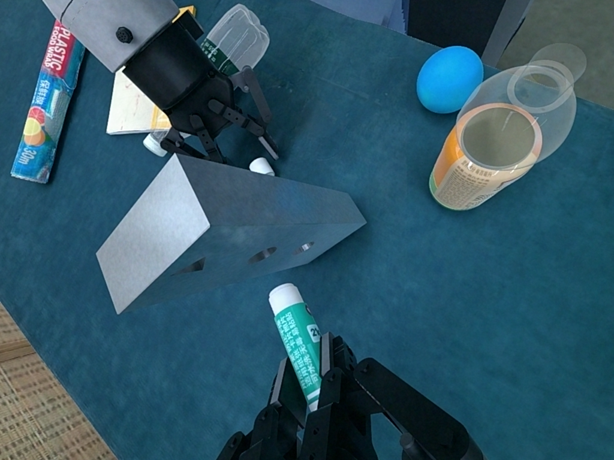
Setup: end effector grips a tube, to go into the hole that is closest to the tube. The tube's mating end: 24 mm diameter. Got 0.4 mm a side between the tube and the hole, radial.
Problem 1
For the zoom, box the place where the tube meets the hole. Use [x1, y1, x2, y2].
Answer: [170, 210, 400, 440]
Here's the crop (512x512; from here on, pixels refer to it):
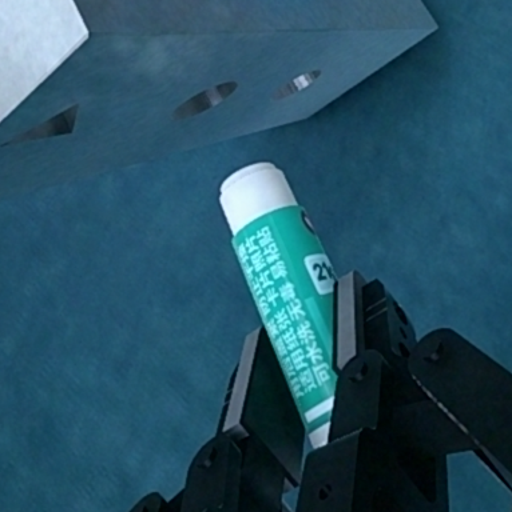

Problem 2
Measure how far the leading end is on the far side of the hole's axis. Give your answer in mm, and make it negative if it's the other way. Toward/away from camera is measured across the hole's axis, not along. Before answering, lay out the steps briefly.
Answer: Leading end at (248, 178), hole at (204, 101)
Gap along the axis ≈ 30.0 mm
Pushed straight in, it lands at (206, 98)
Its miss has a component of 1.5 px towards the camera
Scale that way ≈ 0.74 px/mm
Offset = 1.5 / 0.74 = 2.0 mm
Final answer: -2.0

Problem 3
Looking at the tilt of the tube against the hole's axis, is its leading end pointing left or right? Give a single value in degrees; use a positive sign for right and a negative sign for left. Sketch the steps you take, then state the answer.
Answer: Leading end at (248, 178)
50 mm back along its center line: (314, 331)
If it were straight, that would be at (325, 326)
The difference has a component of 12.2 px left
At about 3.51 px/mm, that's 12.2 / 3.51 = 3.5 mm
Its back end leans asin(3.5 / 50) = 4° that way, so its leading end points right
Final answer: 4

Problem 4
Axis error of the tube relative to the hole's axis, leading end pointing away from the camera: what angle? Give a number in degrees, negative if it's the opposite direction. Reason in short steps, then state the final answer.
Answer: If it were straight, the tube would be seen about 84° from end-on
It's seen about 67° from end-on
Its back end leans 84 - 67 = 17° towards the camera, so its leading end points away from the camera
Final answer: 17

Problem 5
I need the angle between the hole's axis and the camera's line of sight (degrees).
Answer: 76

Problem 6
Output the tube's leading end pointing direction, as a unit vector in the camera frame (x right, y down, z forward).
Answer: [-0.42, -0.75, 0.52]

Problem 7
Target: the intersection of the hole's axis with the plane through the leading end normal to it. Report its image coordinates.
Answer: (246, 180)
